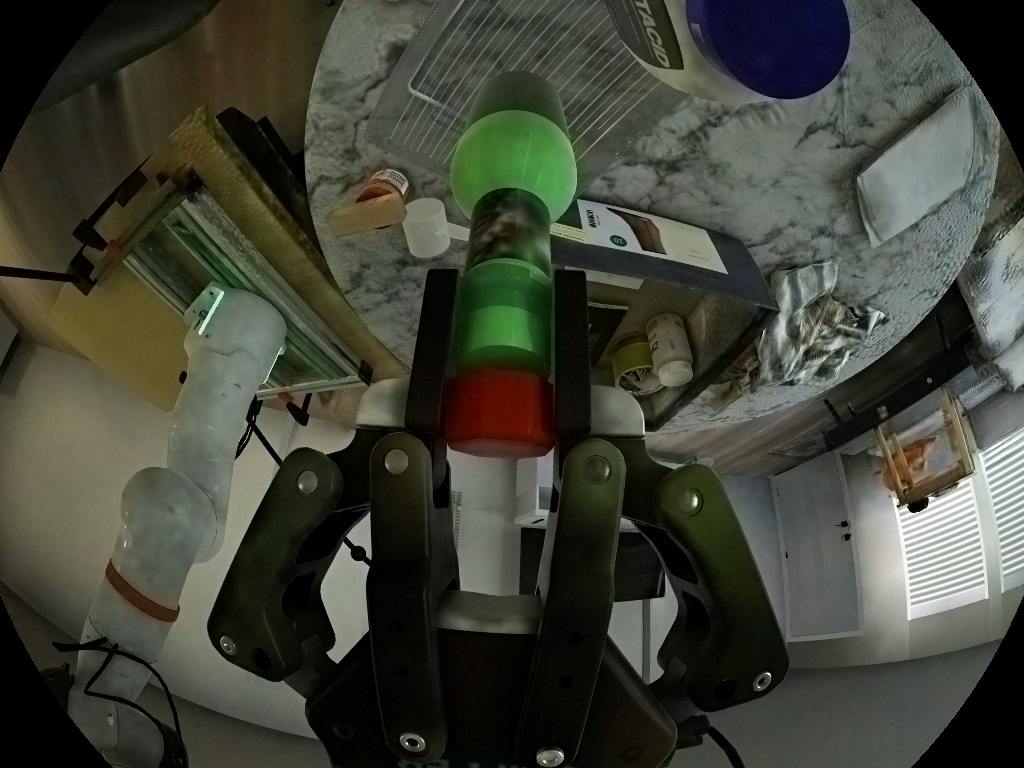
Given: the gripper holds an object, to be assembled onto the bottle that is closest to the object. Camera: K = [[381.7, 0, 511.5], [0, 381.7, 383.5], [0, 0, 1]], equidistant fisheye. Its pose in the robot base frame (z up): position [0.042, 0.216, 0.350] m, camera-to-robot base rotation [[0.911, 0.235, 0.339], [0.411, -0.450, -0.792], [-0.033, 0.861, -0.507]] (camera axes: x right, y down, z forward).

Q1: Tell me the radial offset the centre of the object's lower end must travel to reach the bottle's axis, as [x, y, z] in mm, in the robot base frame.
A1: [-0.2, 0.0, 0.0]
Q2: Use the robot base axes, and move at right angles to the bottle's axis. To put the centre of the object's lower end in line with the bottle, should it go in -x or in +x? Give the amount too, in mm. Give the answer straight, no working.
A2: 0.2 mm -x
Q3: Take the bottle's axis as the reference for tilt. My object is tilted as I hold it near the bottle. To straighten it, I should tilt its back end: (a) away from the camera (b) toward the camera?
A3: b
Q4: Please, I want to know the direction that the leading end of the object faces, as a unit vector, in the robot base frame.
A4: [-0.05, 0.14, -0.99]
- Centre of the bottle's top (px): [502, 373]
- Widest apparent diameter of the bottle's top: 97 px
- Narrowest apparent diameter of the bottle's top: 51 px
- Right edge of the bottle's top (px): [550, 376]
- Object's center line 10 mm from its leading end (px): [500, 434]
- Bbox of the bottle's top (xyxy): [454, 344, 551, 396]
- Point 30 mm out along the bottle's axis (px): [495, 505]
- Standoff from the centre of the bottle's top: 4.3 mm
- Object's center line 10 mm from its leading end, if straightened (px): [500, 431]
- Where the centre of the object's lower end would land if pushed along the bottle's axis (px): [503, 373]
